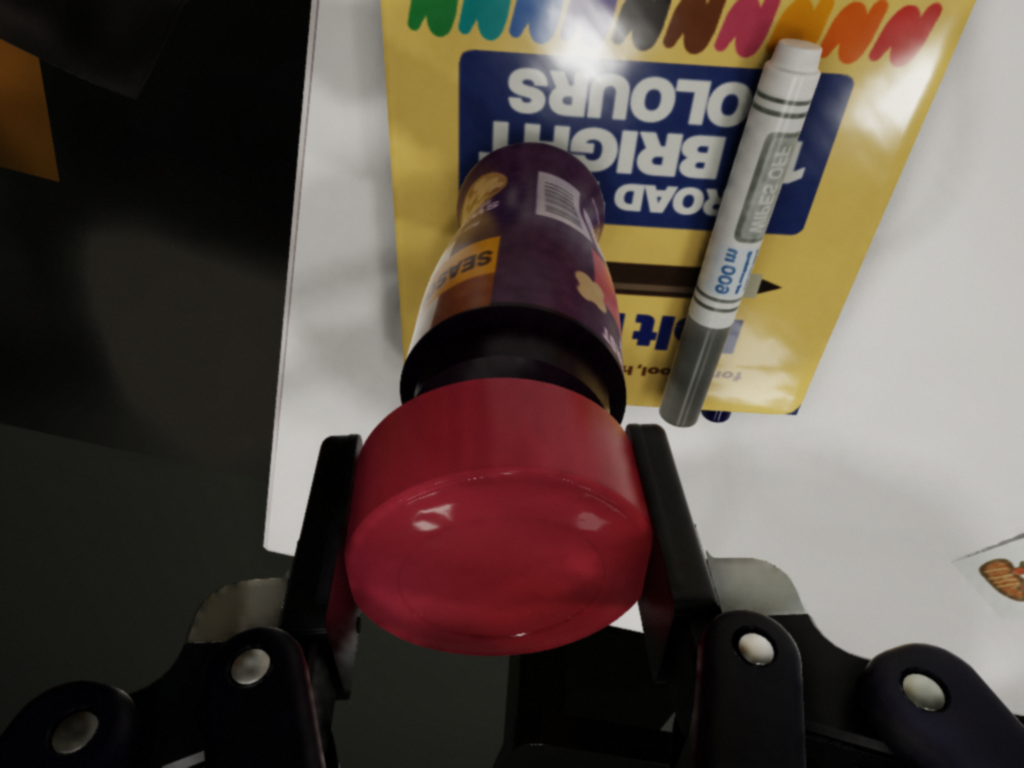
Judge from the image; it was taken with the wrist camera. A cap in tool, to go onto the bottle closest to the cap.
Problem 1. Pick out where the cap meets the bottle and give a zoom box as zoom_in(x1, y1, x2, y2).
zoom_in(270, 180, 710, 620)
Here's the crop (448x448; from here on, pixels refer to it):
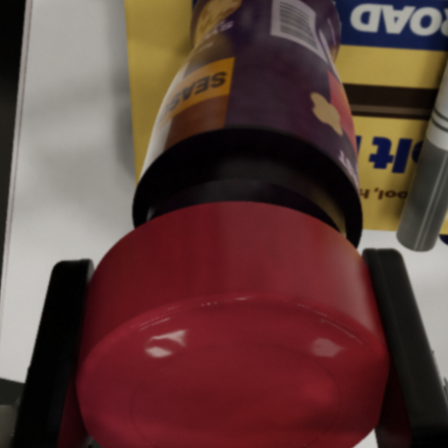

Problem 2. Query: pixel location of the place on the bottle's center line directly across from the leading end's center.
[235, 335]

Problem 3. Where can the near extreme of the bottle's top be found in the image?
[251, 178]

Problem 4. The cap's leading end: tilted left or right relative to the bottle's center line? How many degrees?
Left, 6.9°

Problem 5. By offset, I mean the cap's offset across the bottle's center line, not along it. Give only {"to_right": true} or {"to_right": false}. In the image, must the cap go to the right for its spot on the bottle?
{"to_right": true}

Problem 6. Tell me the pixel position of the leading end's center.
[230, 308]

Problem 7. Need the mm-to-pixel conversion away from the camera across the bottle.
3.6

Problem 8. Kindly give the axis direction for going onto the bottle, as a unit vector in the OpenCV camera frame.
[0.06, -0.63, 0.78]

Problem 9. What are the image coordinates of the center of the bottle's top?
[243, 262]

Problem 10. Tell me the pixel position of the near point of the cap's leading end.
[241, 199]

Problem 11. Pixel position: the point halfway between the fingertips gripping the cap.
[230, 282]

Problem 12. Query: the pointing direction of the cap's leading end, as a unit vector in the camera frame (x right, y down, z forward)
[-0.06, -0.65, 0.76]

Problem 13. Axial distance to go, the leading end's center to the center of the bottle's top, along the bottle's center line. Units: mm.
19.4 mm

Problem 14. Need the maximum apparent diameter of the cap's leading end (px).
284 px

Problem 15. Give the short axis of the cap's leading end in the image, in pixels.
192 px

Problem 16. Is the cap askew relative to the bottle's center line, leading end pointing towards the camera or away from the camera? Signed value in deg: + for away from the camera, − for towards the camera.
-0.8

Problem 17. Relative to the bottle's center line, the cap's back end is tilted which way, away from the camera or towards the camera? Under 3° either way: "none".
none

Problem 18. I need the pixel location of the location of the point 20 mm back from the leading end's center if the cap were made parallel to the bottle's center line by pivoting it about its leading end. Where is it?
[220, 404]

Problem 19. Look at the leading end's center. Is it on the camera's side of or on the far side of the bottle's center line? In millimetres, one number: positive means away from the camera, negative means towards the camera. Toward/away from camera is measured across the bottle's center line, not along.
-7.1

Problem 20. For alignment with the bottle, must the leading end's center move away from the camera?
Yes

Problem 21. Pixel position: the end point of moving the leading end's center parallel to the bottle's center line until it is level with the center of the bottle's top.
[238, 235]

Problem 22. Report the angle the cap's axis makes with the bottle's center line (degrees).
7.0°
